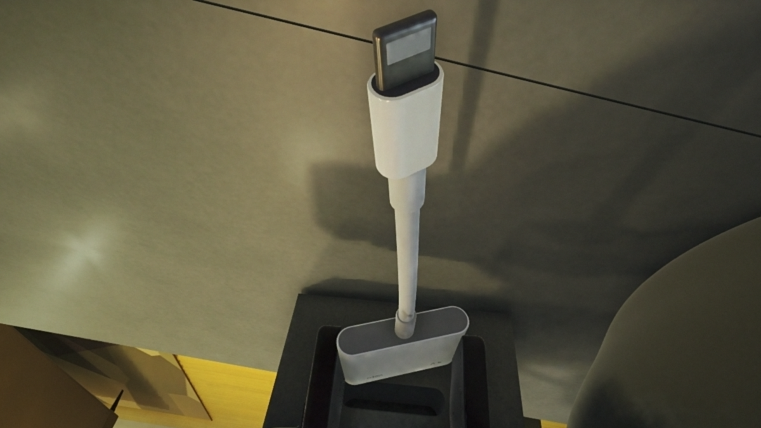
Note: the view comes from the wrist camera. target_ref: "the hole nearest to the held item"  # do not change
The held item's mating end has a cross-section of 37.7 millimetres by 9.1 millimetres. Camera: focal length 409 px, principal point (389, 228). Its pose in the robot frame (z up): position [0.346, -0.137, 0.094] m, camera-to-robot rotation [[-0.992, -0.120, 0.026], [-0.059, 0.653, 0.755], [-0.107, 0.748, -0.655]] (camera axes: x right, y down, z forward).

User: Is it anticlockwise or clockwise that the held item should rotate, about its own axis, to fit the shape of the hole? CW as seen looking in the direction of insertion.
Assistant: clockwise

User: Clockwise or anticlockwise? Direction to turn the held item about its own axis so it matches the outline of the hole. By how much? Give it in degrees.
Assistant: 18° clockwise

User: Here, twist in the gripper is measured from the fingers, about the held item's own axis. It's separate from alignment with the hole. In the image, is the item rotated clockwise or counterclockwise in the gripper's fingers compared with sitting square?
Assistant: counterclockwise

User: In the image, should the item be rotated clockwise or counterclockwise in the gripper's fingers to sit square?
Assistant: clockwise

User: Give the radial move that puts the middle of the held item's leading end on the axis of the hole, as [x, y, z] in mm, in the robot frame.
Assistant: [0.4, 0.0, 3.0]

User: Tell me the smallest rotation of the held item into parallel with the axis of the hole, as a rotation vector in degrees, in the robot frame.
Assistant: [3, 0, 0]

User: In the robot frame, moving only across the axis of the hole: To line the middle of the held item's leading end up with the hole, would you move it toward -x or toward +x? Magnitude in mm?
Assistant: 0 mm

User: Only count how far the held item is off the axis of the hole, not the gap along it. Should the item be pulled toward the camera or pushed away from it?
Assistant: pulled

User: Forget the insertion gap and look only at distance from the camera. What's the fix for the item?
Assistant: Move it toward the camera.

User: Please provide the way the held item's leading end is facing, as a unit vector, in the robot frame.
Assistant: [-0.02, 1.00, -0.06]

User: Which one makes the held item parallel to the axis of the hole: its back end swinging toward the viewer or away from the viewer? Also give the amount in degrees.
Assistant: 3° away

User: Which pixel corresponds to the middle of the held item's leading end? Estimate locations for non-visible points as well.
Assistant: (398, 361)

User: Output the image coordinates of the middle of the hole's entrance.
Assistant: (392, 397)

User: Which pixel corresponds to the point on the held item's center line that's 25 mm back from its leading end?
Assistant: (403, 330)

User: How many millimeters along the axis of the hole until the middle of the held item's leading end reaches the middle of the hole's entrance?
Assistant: 25 mm

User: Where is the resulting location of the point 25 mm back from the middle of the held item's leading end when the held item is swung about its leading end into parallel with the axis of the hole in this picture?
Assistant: (404, 325)

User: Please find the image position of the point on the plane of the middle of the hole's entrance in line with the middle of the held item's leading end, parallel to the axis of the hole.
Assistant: (394, 389)

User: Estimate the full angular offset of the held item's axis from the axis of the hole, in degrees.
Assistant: 3
